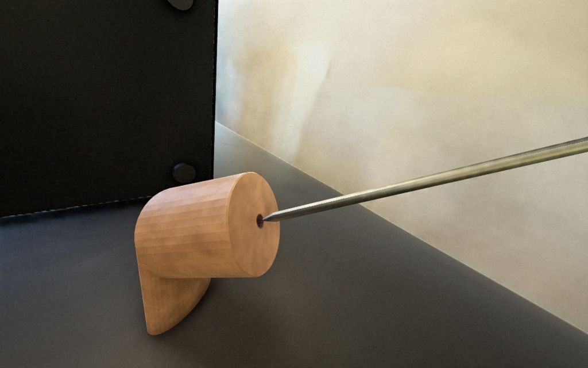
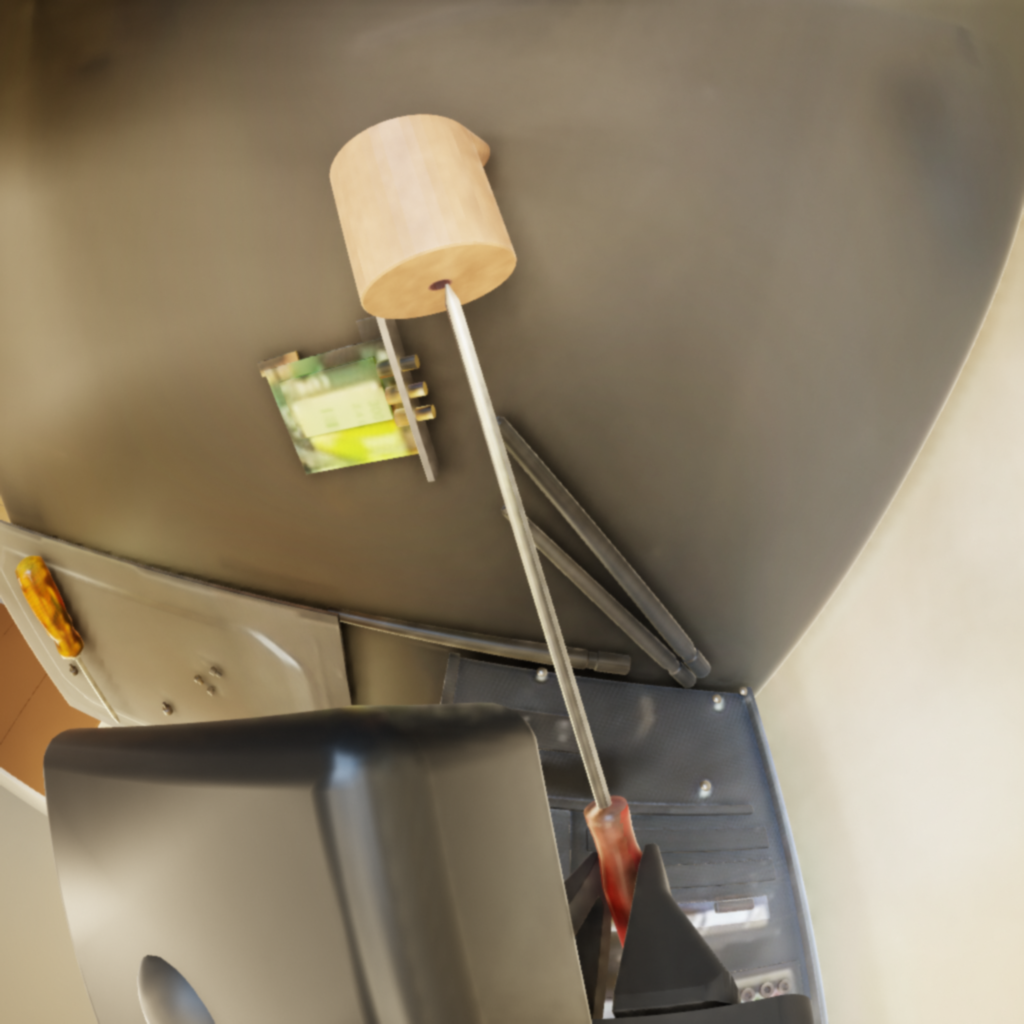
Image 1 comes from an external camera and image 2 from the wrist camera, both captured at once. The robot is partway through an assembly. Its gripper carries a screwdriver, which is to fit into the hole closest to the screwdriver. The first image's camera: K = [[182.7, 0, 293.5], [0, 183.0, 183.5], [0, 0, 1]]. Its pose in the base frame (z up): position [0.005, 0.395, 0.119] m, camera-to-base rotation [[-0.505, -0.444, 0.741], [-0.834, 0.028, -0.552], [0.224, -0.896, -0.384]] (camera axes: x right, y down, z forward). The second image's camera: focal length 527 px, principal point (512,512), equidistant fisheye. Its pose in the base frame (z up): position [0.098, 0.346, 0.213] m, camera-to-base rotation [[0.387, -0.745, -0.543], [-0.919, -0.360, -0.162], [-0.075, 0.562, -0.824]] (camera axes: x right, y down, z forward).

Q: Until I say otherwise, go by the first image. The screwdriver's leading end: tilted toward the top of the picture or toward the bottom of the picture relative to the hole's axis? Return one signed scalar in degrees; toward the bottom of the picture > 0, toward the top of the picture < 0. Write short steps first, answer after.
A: Leading end at (263,219)
50 mm back along its center line: (383,191)
If it were straight, that would be at (386,205)
The difference has a component of 14.1 px toward the top of the picture
At about 2.82 px/mm, that's 14.1 / 2.82 = 5.0 mm
Its rear end leans asin(5.0 / 50) = 6° that way, so its leading end points toward the bottom of the picture
So: 6
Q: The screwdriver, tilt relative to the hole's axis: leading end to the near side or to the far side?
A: Far side
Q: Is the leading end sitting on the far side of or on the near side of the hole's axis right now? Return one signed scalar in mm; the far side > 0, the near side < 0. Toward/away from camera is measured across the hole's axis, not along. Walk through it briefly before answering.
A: The first image: leading end at (263,219), hole at (260,221)
The second image: leading end at (446,284), hole at (440,284)
Let g be the gap along the axis, d the offset away from the first image's camera, and s the offset downward in the first image
s ≈ -0.3 mm
In the first image it looks 1.3 mm out along the axis: 0.87 g + 0.49 d = 1.3
In the second image it looks 1.7 mm across the axis (right is positive): 0.98 d - 0.2 s = 1.7
Solving: g = 0.6 mm, d = 1.7 mm
So: 1.7
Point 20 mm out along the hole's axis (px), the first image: (304,216)
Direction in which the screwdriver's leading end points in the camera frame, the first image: [-0.91, 0.26, 0.31]
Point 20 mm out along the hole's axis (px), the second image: (460,351)
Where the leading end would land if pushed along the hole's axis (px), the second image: (446,283)
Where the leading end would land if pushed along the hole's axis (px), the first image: (262,220)
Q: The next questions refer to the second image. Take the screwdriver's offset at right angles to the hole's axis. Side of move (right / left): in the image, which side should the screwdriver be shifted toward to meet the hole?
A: Left
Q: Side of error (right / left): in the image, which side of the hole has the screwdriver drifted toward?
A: Right
